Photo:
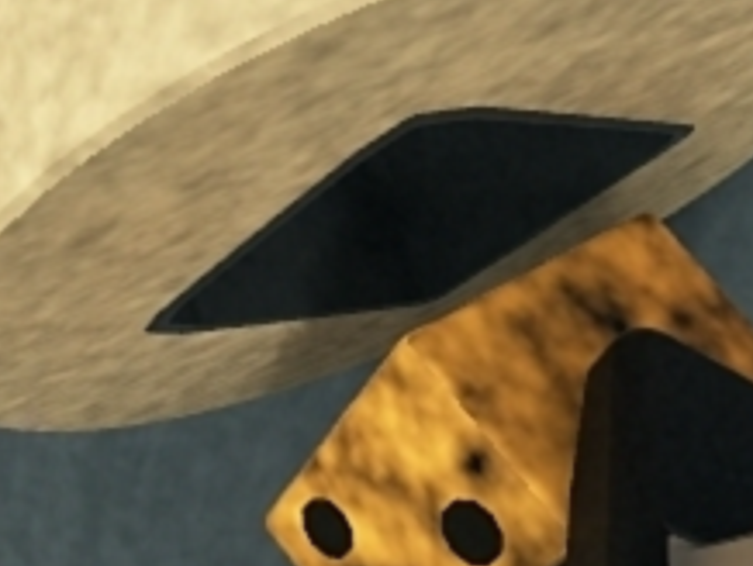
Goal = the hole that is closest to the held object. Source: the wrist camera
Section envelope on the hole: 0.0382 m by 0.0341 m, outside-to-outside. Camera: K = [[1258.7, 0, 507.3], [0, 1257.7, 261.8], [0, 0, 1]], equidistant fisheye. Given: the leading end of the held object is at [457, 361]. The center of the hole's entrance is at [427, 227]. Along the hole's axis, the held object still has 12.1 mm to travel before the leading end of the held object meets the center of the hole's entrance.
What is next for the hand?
Swing the held object's back end 16° left, pivoting on its leading end. Roll it 11° clockwise, as seen from its back end. Shift the held object 2.3 mm right and 1.5 mm away from the camera. Then guide it straight in.

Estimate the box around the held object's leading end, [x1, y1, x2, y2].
[256, 203, 651, 522]

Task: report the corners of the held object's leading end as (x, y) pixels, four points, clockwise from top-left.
[400, 332], [651, 203], [495, 379], [256, 522]

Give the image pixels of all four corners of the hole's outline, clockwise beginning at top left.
[150, 331], [420, 115], [681, 134], [432, 298]

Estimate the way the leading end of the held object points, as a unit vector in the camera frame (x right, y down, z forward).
[-0.64, -0.74, 0.21]

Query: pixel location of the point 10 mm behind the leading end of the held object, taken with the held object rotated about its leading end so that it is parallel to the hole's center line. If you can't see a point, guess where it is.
[505, 470]

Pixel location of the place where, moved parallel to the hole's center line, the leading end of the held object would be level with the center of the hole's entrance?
[401, 233]

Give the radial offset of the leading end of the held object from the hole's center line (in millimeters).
2.7
